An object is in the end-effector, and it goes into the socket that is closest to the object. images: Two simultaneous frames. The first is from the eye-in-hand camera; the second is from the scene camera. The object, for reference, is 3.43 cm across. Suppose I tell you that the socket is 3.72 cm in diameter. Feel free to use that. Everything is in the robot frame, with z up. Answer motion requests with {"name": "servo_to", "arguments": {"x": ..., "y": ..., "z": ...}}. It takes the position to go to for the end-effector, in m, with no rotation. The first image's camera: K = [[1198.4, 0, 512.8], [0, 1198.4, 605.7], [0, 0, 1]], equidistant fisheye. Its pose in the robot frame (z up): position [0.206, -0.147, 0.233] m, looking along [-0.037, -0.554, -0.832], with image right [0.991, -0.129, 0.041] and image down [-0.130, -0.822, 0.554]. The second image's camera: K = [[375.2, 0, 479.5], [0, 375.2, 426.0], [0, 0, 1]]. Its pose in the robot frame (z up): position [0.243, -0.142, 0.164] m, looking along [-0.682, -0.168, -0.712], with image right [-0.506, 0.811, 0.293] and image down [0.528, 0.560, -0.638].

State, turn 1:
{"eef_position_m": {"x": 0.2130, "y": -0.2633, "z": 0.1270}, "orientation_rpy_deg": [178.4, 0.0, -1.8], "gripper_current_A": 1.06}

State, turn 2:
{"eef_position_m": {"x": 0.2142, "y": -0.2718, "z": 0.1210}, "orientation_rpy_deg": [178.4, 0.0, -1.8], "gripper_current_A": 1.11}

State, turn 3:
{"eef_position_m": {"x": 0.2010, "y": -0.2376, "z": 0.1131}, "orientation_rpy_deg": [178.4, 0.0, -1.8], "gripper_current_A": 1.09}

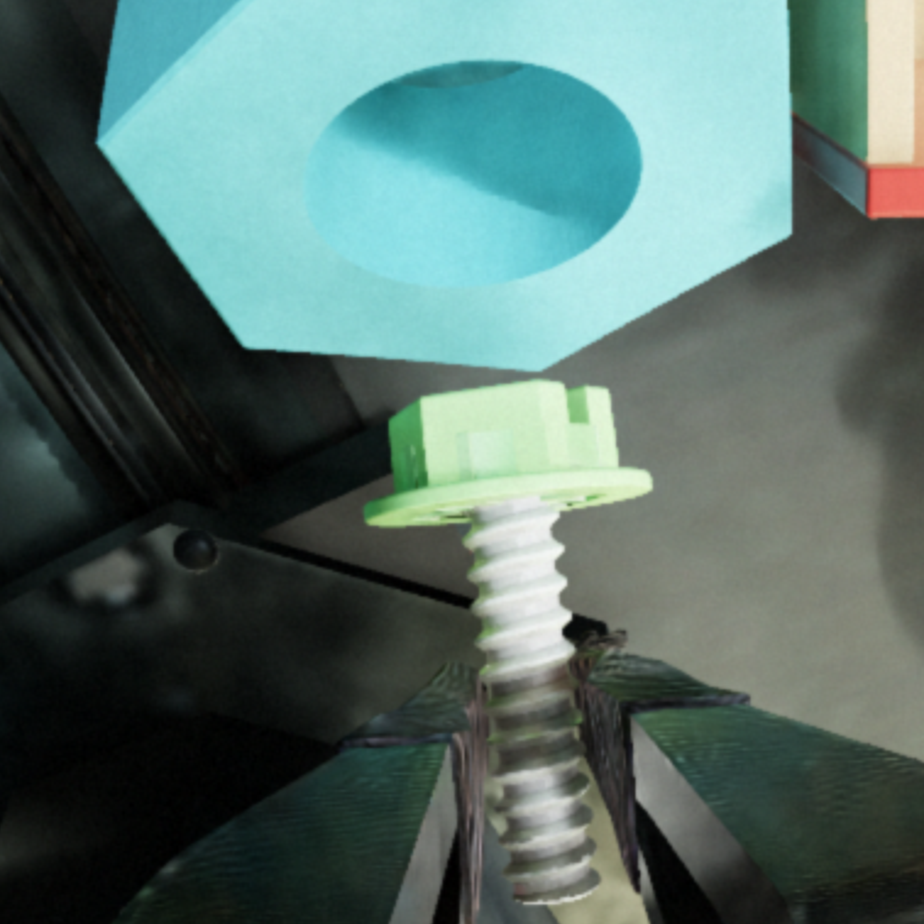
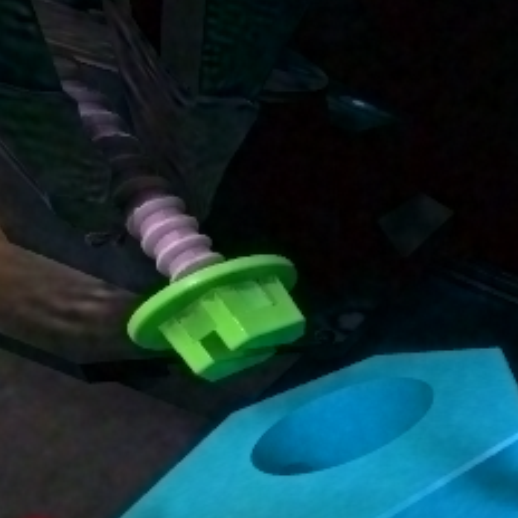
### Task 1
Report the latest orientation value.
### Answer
[178.4, 0.0, -1.8]
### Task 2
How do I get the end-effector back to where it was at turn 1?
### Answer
{"name": "servo_to", "arguments": {"x": 0.2130, "y": -0.2633, "z": 0.1270}}
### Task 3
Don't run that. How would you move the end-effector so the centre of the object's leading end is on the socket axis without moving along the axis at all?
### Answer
{"name": "servo_to", "arguments": {"x": 0.2021, "y": -0.2182, "z": 0.1265}}
